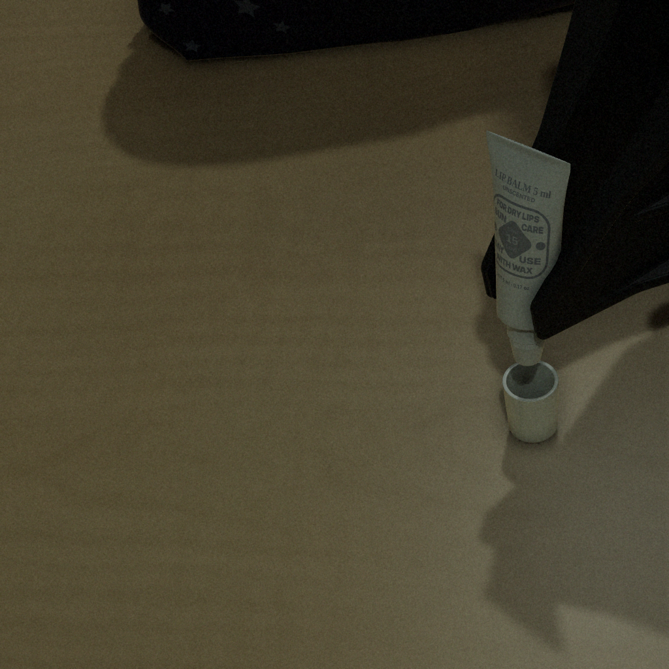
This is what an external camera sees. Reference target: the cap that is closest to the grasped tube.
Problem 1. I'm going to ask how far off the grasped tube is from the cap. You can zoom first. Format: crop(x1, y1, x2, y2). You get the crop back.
crop(360, 250, 620, 510)
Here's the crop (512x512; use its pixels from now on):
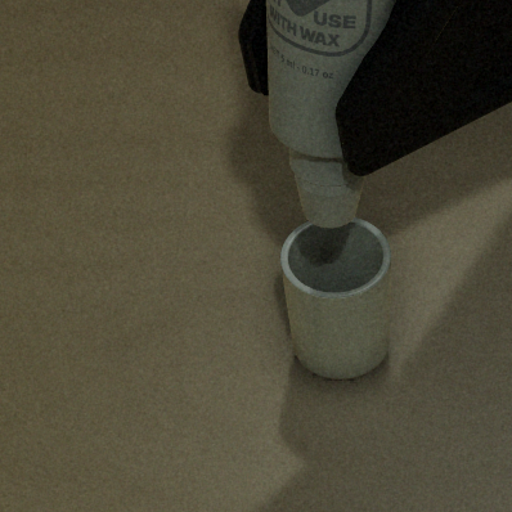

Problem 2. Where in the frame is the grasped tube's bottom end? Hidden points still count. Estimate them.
(329, 214)

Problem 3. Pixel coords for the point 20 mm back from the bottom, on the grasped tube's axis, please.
(330, 93)

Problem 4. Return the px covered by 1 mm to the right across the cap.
7.4

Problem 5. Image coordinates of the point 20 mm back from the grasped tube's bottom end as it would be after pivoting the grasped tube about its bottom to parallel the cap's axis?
(321, 109)

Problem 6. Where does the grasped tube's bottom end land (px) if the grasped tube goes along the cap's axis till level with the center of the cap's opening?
(335, 286)

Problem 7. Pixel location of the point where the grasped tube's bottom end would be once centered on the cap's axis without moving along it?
(329, 183)

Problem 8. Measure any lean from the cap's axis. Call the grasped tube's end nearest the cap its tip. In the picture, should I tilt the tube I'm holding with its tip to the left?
No

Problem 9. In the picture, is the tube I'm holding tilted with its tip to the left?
Yes

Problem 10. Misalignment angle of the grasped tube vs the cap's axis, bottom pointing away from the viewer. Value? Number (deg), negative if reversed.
-8

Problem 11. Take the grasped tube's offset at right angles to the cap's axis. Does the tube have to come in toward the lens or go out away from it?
out

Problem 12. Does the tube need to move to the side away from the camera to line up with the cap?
Yes
